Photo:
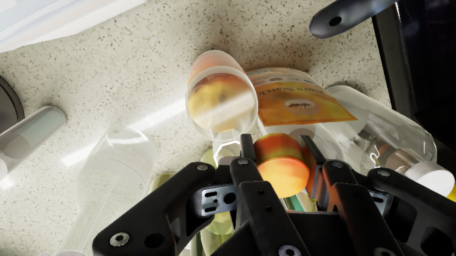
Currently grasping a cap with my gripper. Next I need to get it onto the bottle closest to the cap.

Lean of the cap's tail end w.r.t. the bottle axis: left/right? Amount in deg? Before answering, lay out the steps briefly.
Leading end at [275, 152]
20 mm back along its center line: [279, 176]
If it were straight, that would be at [284, 170]
The difference has a component of 6.1 px left
At about 1.86 px/mm, that's 6.1 / 1.86 = 3.3 mm
Its tail end leans asin(3.3 / 20) = 9° that way, so its leading end points right
So: left, 9°
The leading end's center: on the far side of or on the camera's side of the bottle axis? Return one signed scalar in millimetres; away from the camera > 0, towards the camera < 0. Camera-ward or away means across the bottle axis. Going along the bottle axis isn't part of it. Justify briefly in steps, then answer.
Leading end at [275, 152], bottle at [233, 157]
Gap along the axis ≈ 12.0 mm
Pushed straight on, it lands at [270, 143]
Its miss has a component of 1.7 px towards the camera
Scale that way ≈ 1.33 px/mm
Offset = 1.7 / 1.33 = 1.3 mm
So: -1.3
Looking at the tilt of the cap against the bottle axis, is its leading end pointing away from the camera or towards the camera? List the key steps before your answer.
If it were straight, the cap would be seen about 33° from end-on
It's seen about 41° from end-on
Its tail end leans 41 - 33 = 8° away from the camera, so its leading end points towards the camera
So: towards
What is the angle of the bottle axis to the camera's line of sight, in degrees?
31°
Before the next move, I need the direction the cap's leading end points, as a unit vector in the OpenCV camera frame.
[0.02, -0.58, 0.82]
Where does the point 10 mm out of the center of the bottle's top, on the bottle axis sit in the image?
[234, 166]
